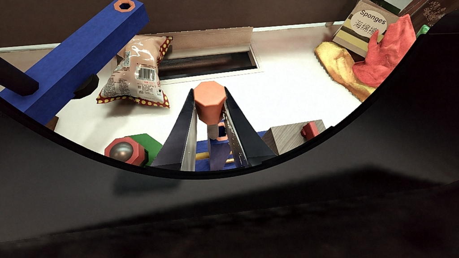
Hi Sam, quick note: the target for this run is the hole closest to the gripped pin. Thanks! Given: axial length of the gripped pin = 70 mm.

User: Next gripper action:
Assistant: Swing the gripped pin's back end 4° to the right and 4° nearer to the camera, pivoting on its bottom. Move the gripped pin 7 mm to the right and 7 mm further from the camera. Then guide it straight in.
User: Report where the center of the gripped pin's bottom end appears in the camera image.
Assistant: (213, 136)
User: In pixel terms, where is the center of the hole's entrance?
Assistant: (221, 131)
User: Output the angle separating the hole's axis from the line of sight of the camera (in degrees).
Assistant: 22
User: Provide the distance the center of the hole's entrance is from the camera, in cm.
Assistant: 17.1 cm
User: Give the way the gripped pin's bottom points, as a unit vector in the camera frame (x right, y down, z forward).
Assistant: [-0.05, 0.44, 0.90]
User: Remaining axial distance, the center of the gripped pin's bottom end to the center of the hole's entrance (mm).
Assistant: Unclear at this size: about 0 to 7 mm. A closer look would settle it.
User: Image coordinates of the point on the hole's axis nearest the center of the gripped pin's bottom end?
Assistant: (221, 131)
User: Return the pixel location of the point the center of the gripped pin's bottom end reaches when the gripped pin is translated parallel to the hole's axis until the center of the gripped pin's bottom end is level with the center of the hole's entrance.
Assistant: (213, 136)
